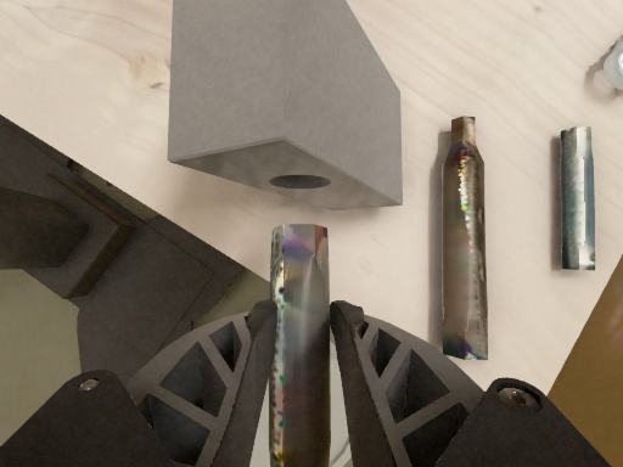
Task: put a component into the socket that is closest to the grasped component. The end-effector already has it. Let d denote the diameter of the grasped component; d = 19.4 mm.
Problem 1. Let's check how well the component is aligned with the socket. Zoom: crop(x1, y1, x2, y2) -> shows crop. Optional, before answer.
crop(110, 110, 450, 450)
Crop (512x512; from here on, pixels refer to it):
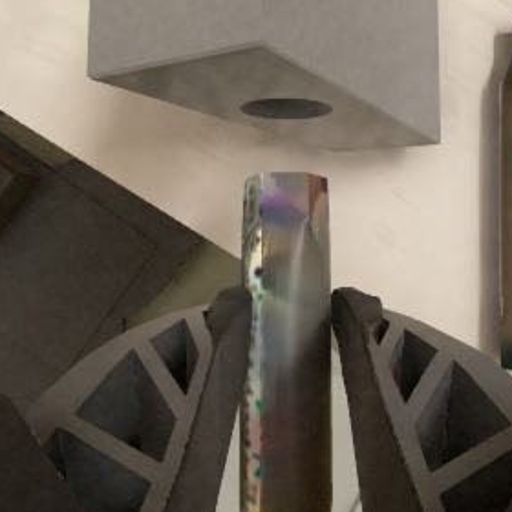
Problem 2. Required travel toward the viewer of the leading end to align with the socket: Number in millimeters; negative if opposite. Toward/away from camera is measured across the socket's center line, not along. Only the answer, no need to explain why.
-5.6
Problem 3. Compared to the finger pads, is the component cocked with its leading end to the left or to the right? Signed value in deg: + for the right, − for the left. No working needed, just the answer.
-1
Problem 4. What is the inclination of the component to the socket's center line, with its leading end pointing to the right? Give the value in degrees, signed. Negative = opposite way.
0
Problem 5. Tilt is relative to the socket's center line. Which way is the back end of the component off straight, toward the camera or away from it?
Toward the camera, by 3°.
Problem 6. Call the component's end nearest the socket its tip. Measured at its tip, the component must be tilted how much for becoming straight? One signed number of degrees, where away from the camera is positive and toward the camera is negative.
-3°
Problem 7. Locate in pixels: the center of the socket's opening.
[285, 109]
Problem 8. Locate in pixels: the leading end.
[286, 178]
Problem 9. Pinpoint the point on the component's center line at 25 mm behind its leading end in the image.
[286, 293]
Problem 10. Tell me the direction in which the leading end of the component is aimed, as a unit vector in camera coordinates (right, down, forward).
[-0.01, -0.99, 0.13]
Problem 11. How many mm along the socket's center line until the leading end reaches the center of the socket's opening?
16.5 mm
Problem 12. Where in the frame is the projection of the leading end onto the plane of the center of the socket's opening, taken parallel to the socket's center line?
[286, 104]
